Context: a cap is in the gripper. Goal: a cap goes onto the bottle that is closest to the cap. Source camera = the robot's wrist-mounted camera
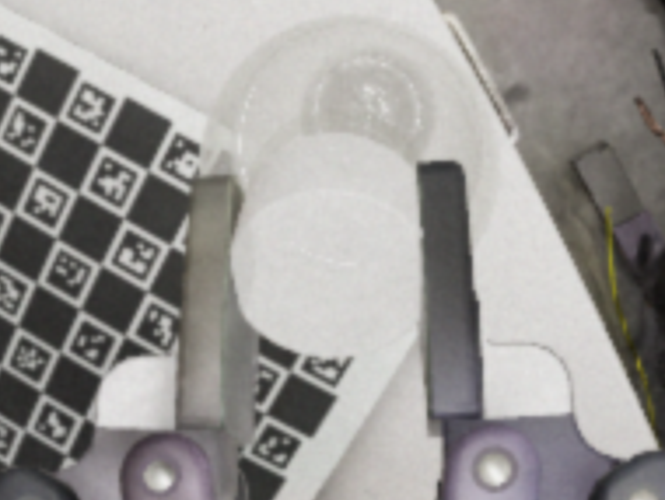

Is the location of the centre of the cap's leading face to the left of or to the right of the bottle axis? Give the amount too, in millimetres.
0.1 mm right

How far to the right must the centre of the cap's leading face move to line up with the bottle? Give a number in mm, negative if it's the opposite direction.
-0.1

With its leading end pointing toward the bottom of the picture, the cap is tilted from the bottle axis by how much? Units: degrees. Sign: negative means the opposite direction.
-20

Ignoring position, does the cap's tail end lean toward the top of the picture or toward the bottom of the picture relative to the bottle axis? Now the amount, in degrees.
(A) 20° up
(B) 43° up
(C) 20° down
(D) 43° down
C

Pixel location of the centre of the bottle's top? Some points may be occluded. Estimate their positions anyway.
(338, 202)

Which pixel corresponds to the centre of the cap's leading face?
(335, 217)

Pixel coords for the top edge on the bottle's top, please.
(339, 106)

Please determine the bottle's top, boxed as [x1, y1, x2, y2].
[245, 107, 433, 293]

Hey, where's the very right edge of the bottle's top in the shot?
(434, 203)

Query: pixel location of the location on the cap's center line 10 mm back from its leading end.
(332, 251)

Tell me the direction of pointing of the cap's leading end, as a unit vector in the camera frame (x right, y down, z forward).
[0.07, -0.51, 0.86]

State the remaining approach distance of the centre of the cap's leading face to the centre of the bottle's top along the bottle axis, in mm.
Hard to tell when looking along the axis: roughly 1 to 15 mm. A side view would settle it.

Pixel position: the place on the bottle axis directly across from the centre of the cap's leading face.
(334, 214)

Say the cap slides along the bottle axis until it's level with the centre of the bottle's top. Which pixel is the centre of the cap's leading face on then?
(339, 204)

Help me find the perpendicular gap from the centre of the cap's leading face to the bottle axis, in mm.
0.5
